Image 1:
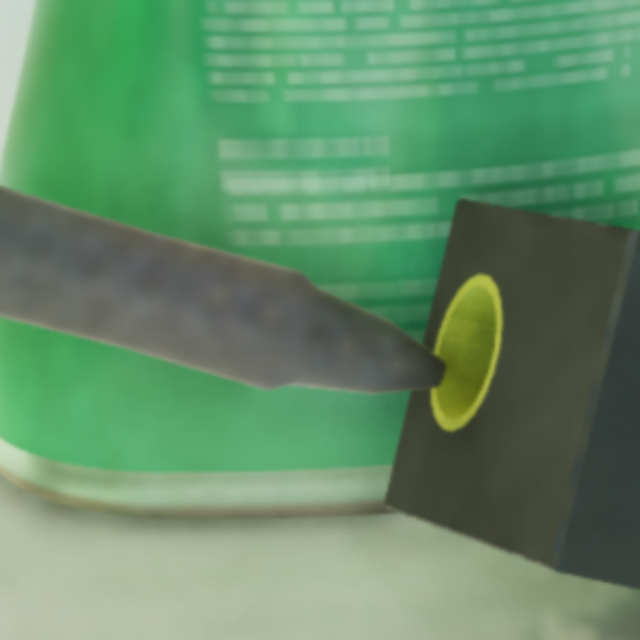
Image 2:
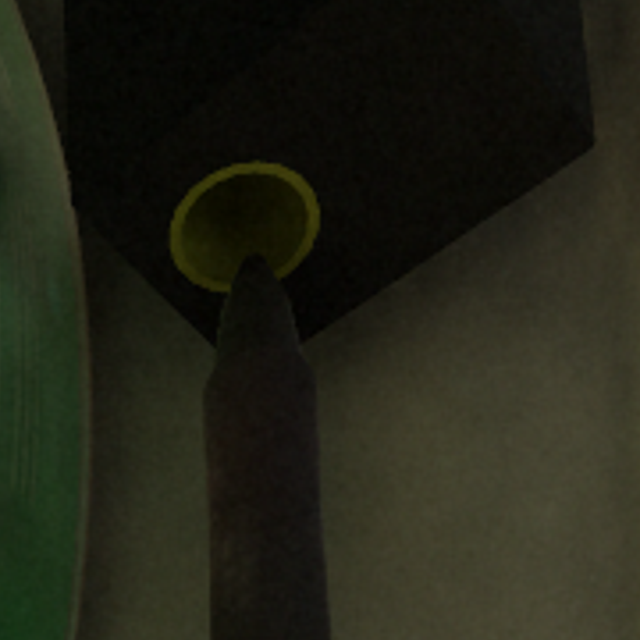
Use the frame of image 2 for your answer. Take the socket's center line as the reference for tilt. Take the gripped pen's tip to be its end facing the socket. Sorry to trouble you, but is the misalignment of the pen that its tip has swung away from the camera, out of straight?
Yes
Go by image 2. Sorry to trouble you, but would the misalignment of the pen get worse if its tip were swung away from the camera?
Yes
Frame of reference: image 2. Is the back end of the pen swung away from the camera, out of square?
No
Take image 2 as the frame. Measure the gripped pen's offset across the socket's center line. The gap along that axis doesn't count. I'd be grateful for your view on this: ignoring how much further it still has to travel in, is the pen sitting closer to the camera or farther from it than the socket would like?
farther
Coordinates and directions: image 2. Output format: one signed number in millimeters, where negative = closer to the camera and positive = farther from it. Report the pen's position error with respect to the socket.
2.4
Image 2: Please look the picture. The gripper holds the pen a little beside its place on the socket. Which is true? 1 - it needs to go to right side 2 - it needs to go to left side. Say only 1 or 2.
2
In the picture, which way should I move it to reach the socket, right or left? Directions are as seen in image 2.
left
